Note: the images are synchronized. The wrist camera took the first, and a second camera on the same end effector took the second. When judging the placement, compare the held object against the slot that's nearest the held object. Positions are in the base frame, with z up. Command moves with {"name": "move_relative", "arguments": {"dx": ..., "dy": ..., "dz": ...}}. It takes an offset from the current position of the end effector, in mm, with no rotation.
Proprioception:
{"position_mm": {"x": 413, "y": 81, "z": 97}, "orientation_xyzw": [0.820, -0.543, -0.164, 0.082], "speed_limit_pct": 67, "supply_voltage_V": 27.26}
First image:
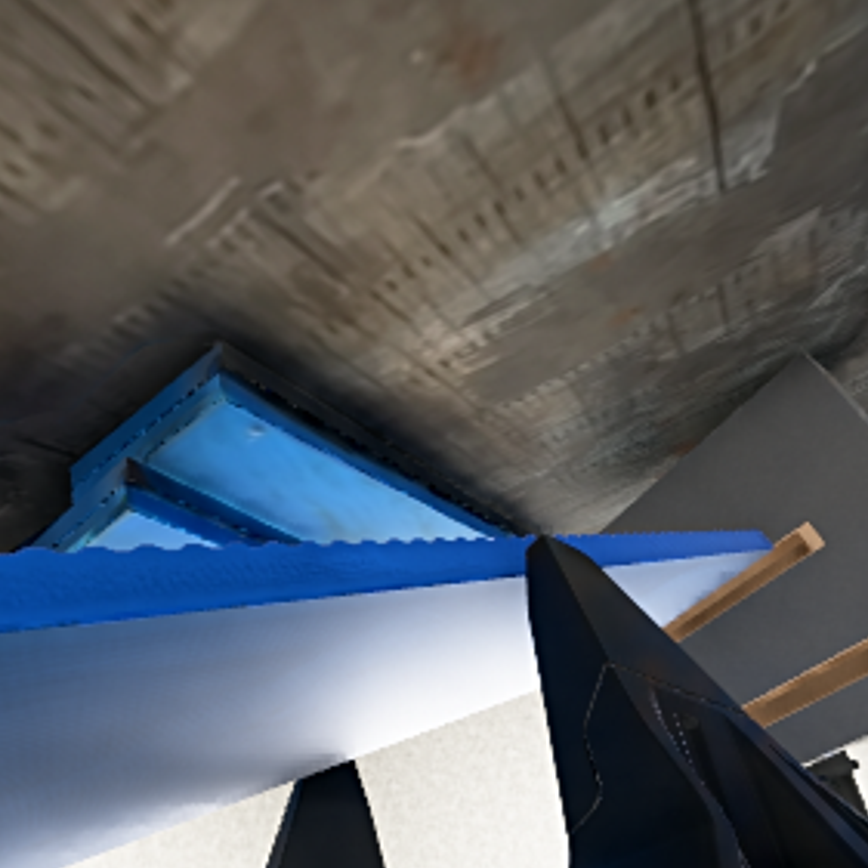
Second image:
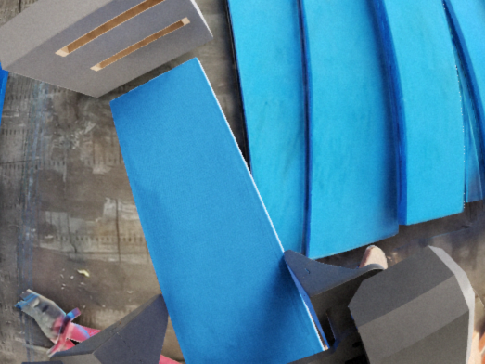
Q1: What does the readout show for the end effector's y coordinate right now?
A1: 81 mm
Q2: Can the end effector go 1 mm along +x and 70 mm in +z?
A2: {"name": "move_relative", "arguments": {"dx": 1, "dy": 0, "dz": 70}}
